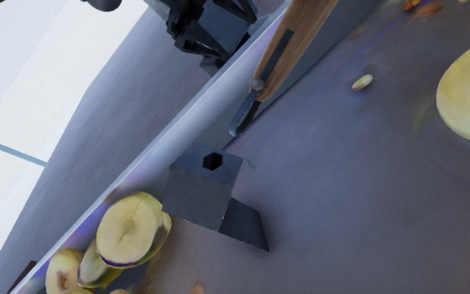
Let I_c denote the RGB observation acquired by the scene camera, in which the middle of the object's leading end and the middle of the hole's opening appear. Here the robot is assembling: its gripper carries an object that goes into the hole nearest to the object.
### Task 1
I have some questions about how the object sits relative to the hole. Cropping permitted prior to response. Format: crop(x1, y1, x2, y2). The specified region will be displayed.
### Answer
crop(90, 10, 310, 230)
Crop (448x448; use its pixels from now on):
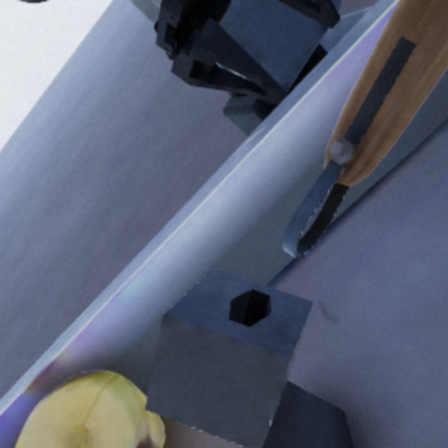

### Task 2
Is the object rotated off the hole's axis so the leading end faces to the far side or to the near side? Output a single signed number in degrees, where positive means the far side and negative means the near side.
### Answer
-5

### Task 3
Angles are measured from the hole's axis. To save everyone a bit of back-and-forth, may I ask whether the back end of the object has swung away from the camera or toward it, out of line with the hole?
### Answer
Away

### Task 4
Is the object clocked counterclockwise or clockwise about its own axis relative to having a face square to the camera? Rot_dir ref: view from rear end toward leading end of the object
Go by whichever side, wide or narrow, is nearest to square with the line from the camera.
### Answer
Clockwise

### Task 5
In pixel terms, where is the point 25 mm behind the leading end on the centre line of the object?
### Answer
(340, 173)

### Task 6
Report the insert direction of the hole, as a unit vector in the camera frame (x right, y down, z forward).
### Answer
[-0.27, 0.88, 0.39]

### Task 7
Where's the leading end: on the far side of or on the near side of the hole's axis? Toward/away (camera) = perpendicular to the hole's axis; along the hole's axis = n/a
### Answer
Near side

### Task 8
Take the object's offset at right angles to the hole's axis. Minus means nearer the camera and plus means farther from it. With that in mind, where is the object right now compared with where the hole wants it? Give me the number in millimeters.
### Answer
-6 mm

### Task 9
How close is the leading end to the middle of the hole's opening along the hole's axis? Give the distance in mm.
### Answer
22 mm

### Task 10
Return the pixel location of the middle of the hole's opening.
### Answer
(250, 306)

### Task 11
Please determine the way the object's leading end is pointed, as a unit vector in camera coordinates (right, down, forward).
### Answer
[-0.50, 0.82, 0.28]

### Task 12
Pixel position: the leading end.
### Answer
(291, 254)
